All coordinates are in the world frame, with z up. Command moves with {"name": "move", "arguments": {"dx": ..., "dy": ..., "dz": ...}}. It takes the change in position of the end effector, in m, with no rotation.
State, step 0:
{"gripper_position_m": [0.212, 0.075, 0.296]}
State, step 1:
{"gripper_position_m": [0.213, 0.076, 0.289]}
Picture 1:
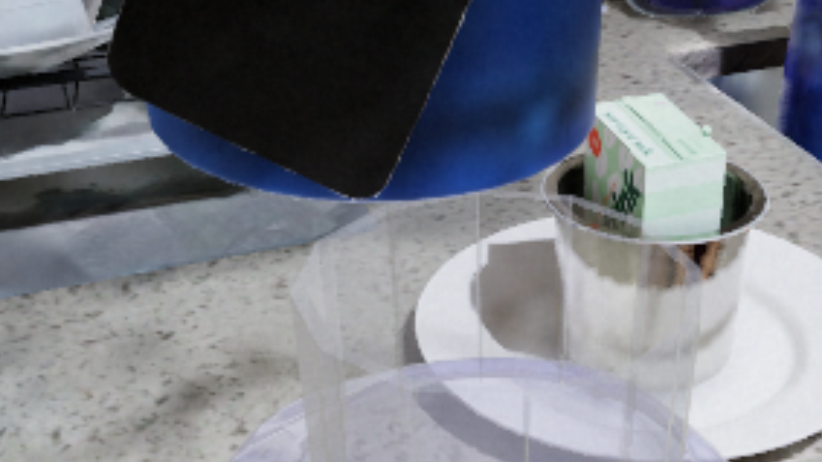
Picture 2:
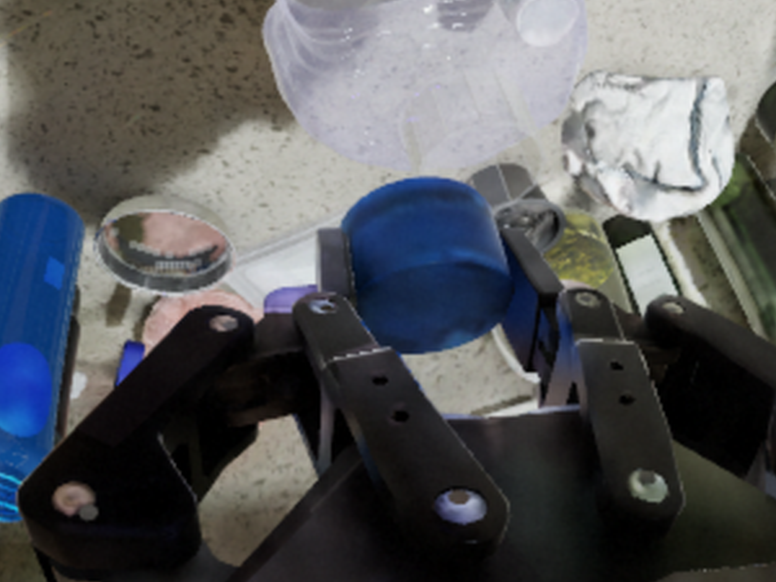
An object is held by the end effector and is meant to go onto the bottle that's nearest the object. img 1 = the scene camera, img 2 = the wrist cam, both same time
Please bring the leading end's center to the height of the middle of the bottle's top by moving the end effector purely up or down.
{"name": "move", "arguments": {"dx": 0.000, "dy": 0.000, "dz": -0.007}}
